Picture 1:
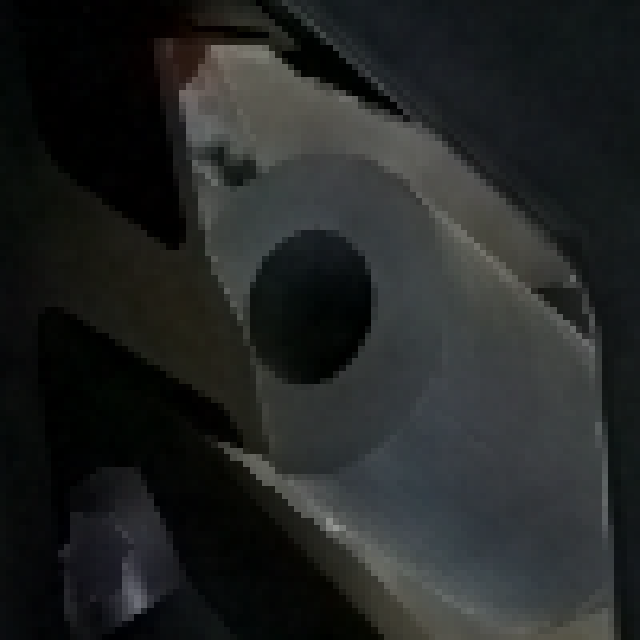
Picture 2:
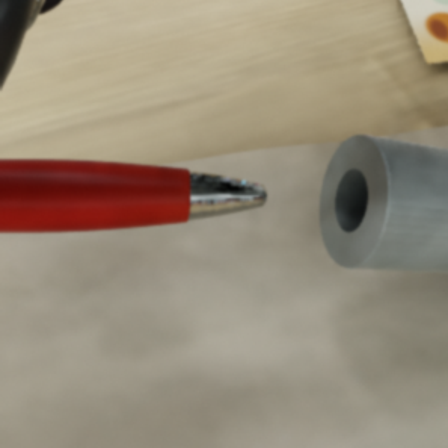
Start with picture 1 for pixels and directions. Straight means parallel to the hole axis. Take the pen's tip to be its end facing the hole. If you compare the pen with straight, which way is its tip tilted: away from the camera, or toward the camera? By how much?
Toward the camera, 6 degrees
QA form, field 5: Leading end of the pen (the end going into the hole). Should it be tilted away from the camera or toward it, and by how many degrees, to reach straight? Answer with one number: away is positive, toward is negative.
6°
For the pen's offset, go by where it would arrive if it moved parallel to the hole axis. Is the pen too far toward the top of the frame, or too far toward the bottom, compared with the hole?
Too far toward the top
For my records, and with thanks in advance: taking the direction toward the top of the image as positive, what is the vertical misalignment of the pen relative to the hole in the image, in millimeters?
+5.4 mm
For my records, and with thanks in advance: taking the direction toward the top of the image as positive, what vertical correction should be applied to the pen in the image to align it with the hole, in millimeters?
-5.4 mm
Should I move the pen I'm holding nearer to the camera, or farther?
I should move it nearer.
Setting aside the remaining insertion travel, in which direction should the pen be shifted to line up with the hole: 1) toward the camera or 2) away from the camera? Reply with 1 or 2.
1
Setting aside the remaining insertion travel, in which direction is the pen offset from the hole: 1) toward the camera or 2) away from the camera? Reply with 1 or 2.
2
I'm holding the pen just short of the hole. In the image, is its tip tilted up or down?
Down
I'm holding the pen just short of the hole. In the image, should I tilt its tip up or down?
Up
